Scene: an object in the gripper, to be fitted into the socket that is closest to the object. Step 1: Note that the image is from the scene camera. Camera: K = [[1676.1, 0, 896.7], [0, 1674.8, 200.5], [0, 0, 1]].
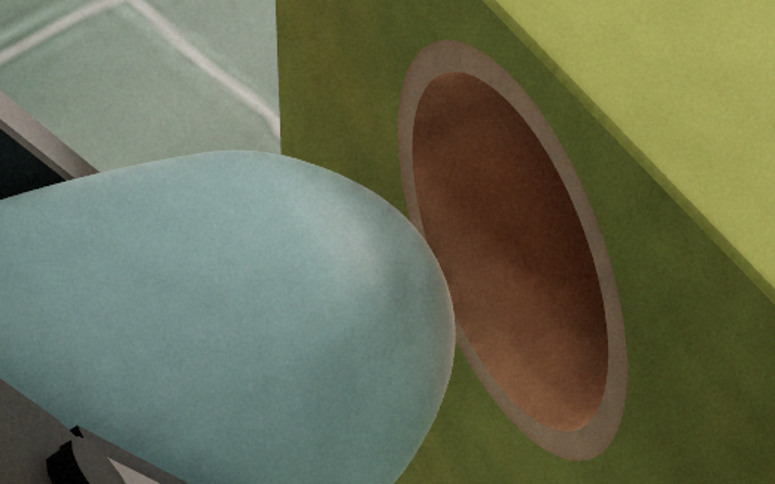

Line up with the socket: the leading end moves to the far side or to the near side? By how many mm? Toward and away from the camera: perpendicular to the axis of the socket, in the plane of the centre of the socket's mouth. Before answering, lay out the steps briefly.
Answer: Leading end at [434, 279], socket at [504, 254]
Gap along the axis ≈ 7.4 mm
Pushed straight in, it lands at [516, 251]
Its miss has a component of 12.7 px to the near side
Scale that way ≈ 4.89 px/mm
Offset = 12.7 / 4.89 = 2.6 mm
=> 2.6 mm to the far side

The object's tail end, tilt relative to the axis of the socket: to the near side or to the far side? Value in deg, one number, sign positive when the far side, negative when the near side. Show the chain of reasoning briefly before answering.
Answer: Leading end at [434, 279]
20 mm back along its center line: [186, 368]
If it were straight, that would be at [186, 365]
The difference has a component of 1.4 px to the far side
At about 3.34 px/mm, that's 1.4 / 3.34 = 0.4 mm
Its tail end leans asin(0.4 / 20) = 1° that way, so its leading end points to the near side
=> 1

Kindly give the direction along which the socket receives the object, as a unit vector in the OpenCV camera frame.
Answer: [0.75, -0.29, 0.59]

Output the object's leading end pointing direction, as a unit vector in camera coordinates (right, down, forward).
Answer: [0.76, -0.30, 0.58]
